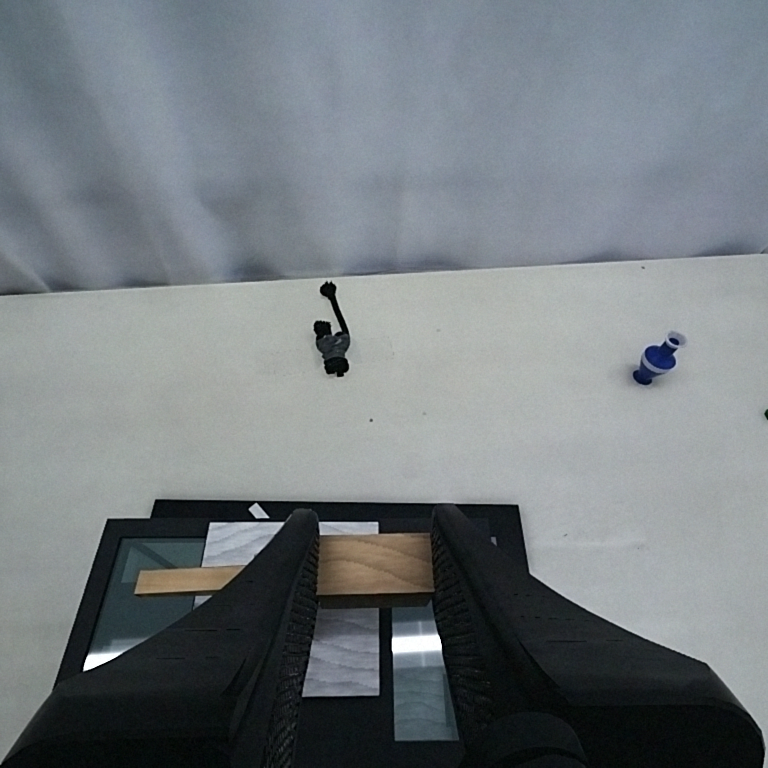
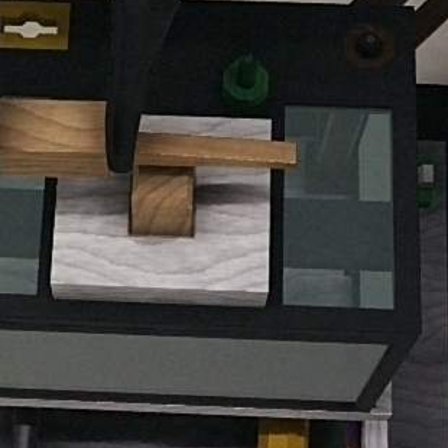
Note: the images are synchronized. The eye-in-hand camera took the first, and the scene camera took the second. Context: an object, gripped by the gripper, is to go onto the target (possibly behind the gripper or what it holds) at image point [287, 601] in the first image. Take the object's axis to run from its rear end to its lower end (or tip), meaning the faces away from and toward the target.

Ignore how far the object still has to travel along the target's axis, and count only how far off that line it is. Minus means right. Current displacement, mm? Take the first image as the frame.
-3.8 mm
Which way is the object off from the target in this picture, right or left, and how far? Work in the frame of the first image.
Right, 3.8 mm
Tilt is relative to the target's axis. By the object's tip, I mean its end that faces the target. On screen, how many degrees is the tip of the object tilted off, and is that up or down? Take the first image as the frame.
2°, down
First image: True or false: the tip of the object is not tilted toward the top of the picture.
True
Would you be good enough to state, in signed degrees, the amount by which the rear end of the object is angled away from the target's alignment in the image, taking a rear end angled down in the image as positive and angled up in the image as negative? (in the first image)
-2°
